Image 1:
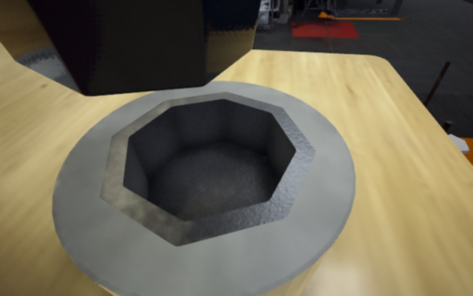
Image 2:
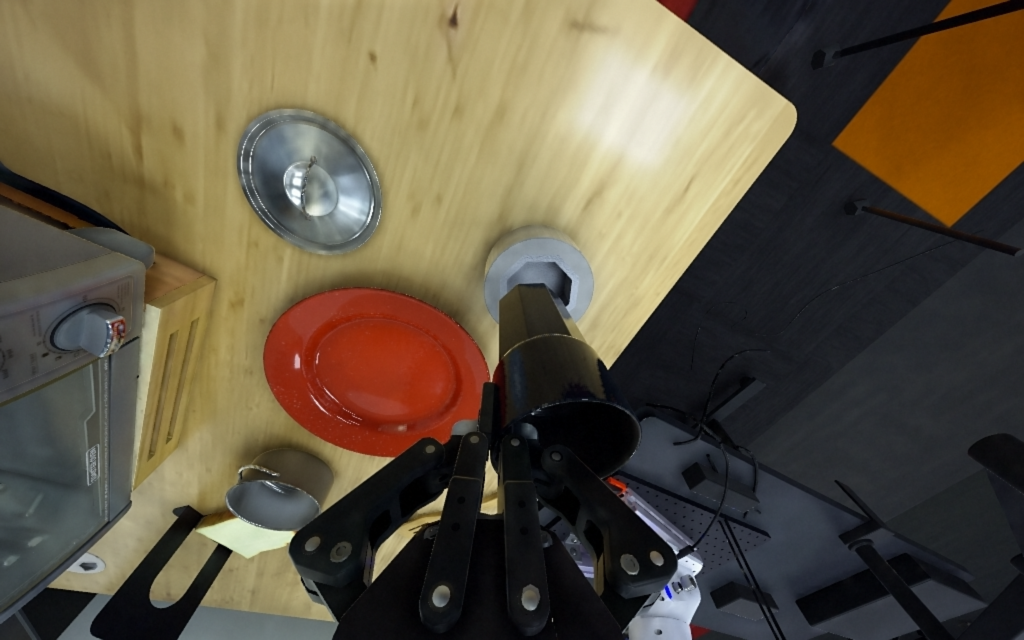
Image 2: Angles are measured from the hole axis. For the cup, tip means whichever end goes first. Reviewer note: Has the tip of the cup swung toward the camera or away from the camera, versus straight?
The tip has swung 6° toward the camera.

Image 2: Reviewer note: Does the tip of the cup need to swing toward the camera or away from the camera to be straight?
The tip needs to swing 6° away from the camera.

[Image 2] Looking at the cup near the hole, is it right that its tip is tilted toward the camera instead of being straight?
Yes

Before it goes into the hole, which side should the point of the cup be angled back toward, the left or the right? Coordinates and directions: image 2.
It should be angled back toward the right.

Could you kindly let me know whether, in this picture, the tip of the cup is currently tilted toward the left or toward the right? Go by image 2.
The tip is tilted toward the left.

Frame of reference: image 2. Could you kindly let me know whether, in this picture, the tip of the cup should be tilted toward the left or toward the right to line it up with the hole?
The tip should be tilted toward the right.

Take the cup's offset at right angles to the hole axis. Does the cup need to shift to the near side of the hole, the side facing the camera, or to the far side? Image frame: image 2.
far

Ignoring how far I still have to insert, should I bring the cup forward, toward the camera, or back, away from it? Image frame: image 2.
I should bring it back.

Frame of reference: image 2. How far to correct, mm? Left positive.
-11.8 mm
